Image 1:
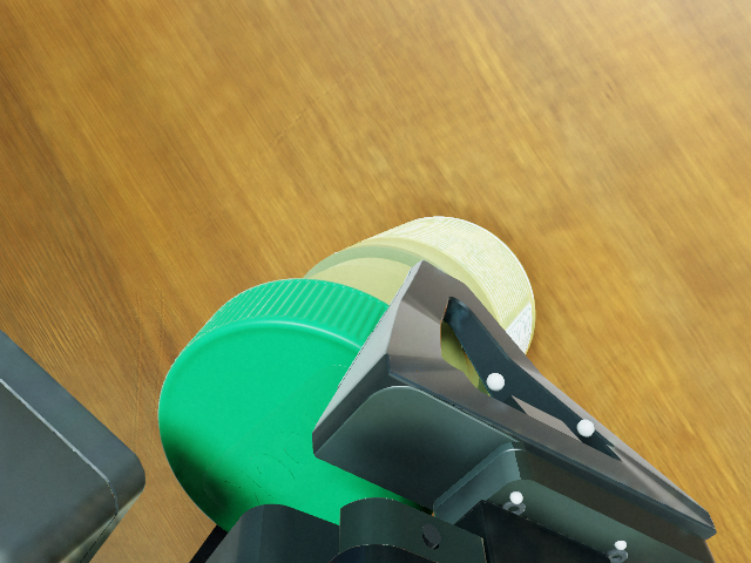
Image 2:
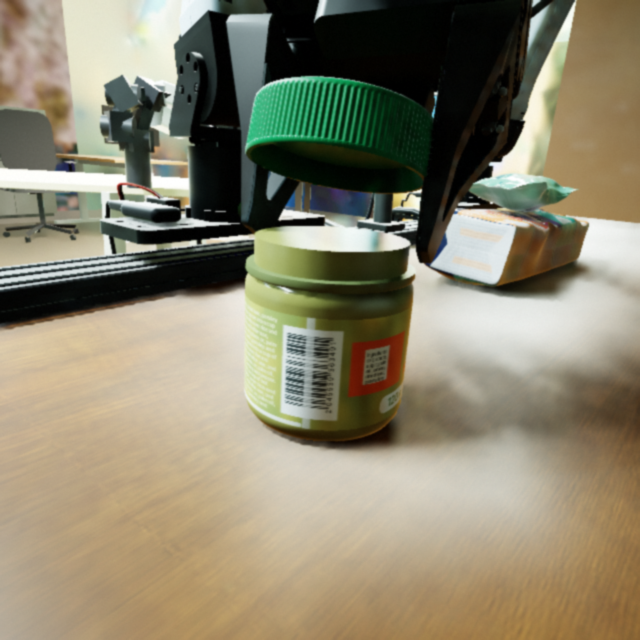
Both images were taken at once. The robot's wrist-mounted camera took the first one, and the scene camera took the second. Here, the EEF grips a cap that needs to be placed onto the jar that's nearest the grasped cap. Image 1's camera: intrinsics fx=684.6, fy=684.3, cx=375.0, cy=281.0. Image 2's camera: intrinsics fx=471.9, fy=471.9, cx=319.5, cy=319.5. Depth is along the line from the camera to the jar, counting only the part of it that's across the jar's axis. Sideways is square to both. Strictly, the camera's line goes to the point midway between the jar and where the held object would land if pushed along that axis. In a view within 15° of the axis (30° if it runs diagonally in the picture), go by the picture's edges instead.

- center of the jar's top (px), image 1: x=364, y=370
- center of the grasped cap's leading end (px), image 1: x=320, y=403
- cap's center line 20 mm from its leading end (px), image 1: x=293, y=454
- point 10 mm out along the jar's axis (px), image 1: x=347, y=383
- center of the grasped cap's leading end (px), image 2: x=336, y=171
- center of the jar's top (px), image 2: x=332, y=237
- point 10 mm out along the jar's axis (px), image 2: x=334, y=210
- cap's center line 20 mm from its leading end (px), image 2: x=345, y=116
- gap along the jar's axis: 24.0 mm
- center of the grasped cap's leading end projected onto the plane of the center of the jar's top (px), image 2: x=332, y=237
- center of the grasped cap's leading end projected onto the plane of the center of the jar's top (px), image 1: x=363, y=370
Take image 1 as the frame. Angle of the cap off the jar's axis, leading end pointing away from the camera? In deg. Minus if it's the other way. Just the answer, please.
2
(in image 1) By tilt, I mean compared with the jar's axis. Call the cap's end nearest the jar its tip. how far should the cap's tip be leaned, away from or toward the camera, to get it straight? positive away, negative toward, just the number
-2°
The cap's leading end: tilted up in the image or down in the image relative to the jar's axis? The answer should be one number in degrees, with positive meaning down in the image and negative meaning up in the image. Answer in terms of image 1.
-15
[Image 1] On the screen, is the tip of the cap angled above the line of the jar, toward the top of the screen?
Yes
